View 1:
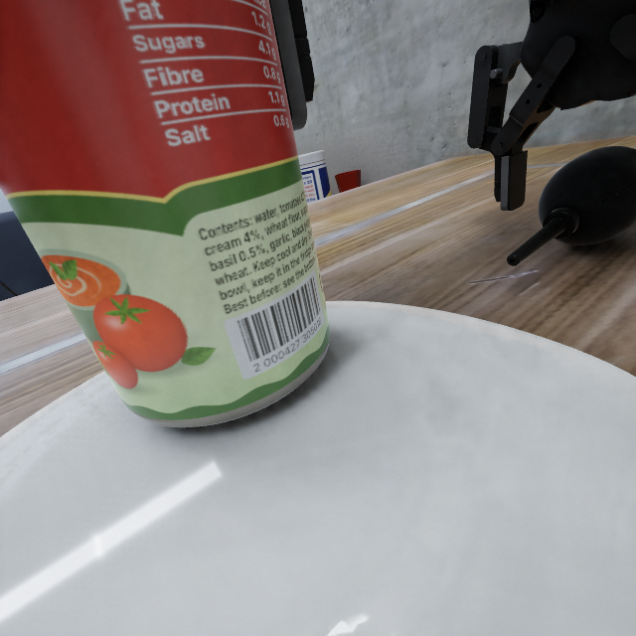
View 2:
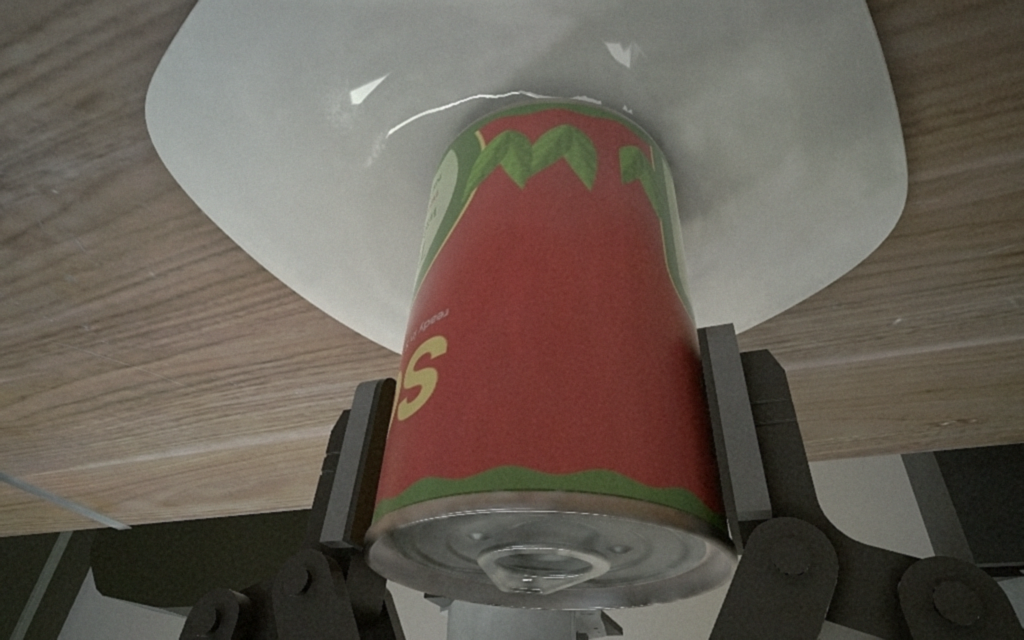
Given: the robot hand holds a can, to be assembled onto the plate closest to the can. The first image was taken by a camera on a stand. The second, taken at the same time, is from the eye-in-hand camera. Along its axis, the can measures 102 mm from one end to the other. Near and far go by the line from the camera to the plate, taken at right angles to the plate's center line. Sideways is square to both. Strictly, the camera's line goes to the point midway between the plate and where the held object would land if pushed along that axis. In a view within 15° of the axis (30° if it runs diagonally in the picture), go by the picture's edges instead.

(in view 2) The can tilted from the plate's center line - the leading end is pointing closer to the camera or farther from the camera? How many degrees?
1.5 degrees closer
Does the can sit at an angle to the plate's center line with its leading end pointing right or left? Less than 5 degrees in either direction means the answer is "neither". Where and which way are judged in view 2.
neither
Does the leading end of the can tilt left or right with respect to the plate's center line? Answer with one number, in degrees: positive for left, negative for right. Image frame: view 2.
1.1
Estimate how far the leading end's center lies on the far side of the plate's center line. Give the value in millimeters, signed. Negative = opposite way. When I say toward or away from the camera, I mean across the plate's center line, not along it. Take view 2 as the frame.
-24.1
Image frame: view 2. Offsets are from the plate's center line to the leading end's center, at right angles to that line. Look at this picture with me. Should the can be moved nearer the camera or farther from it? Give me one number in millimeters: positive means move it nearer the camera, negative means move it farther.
-24.1 mm
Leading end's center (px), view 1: (233, 357)
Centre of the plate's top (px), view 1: (215, 420)
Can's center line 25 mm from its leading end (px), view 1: (208, 287)
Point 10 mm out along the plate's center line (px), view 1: (202, 391)
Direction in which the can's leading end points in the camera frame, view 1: [0.18, 0.87, 0.46]
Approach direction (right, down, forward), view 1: [0.20, 0.88, 0.44]
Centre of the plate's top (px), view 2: (527, 243)
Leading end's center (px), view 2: (551, 194)
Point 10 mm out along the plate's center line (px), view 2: (525, 266)
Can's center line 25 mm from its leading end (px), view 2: (550, 260)
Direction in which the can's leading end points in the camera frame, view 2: [0.05, -0.81, 0.59]
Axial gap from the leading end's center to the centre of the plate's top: 3.8 mm
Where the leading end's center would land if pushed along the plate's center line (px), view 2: (551, 185)
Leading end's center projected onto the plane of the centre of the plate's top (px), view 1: (236, 366)
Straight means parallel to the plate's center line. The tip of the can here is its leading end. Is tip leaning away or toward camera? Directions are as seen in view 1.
away
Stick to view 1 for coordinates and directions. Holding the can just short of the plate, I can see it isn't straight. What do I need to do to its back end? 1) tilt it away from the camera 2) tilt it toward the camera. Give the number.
1
